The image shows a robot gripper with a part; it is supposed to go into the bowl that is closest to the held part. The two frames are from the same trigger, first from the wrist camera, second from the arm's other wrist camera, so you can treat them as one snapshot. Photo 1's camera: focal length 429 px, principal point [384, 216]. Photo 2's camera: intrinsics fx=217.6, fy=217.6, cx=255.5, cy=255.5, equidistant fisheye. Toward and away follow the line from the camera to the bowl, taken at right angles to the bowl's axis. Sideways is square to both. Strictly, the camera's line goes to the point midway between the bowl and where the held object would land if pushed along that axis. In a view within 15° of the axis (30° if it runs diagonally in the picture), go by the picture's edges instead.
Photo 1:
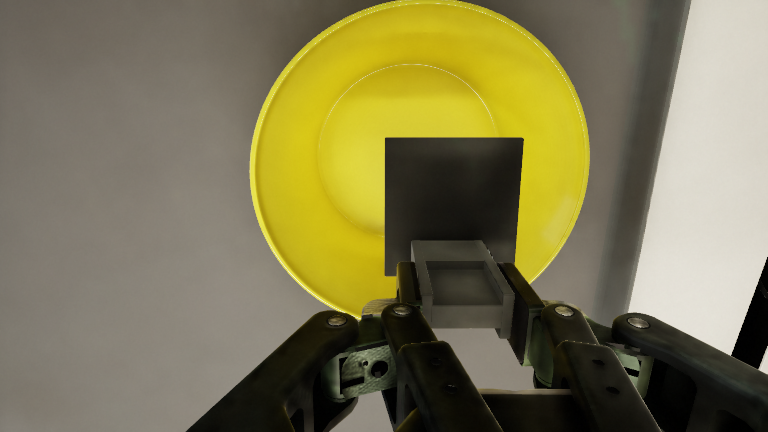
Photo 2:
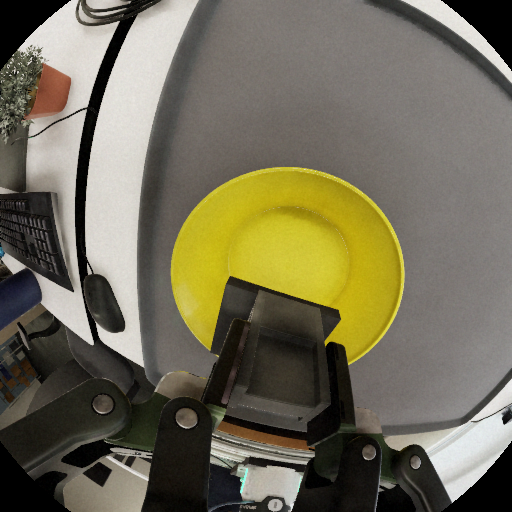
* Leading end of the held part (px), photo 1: [450, 206]
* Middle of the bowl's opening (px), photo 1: [422, 187]
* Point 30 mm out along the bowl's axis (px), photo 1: [430, 207]
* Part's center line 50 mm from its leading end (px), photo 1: [473, 250]
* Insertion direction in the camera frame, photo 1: [-0.05, -0.37, 0.93]
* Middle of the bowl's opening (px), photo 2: [285, 300]
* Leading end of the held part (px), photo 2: [267, 334]
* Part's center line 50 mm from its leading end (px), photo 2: [254, 415]
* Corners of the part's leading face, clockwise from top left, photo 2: [230, 275], [339, 309], [294, 373], [210, 350]
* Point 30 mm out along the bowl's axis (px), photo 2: [282, 327]
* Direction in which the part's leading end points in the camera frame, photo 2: [0.14, -0.41, 0.90]
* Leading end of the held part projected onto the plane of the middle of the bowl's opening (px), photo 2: [274, 300]
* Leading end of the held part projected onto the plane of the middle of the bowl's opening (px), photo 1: [436, 182]
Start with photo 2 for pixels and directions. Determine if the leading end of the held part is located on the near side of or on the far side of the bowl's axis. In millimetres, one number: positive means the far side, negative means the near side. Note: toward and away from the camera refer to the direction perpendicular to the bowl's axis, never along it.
+1.2
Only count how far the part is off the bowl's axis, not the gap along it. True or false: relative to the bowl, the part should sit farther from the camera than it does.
False
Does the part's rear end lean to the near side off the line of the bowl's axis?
No
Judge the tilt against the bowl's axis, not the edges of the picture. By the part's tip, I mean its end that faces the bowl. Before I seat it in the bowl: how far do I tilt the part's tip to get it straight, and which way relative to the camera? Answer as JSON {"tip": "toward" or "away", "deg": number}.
{"tip": "away", "deg": 4}
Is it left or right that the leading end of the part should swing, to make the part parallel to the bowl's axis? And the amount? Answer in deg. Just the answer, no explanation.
Right, 2°
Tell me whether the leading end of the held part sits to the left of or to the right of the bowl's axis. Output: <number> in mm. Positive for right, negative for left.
-7.9
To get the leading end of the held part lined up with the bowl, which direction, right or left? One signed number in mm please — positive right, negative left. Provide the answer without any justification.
+7.9
